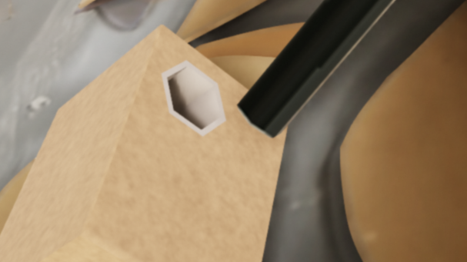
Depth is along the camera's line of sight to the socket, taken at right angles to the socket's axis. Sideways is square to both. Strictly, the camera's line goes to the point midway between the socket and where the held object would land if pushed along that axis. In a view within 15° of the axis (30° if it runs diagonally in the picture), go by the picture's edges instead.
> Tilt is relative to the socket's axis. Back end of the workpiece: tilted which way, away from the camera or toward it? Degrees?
Away from the camera, 20°

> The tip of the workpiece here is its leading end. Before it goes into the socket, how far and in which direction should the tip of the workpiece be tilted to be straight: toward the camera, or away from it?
20° away from the camera

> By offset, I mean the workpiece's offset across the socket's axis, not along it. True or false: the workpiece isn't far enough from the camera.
True

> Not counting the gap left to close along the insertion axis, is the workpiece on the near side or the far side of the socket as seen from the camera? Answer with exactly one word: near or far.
near

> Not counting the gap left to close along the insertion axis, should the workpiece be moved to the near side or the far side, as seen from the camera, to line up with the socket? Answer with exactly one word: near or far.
far

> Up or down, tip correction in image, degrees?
Up 15°

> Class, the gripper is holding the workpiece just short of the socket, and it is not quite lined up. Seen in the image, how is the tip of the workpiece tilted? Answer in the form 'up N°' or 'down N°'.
down 15°

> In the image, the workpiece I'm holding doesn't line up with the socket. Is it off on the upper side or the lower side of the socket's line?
lower

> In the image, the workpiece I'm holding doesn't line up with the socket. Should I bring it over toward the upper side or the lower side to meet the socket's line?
upper
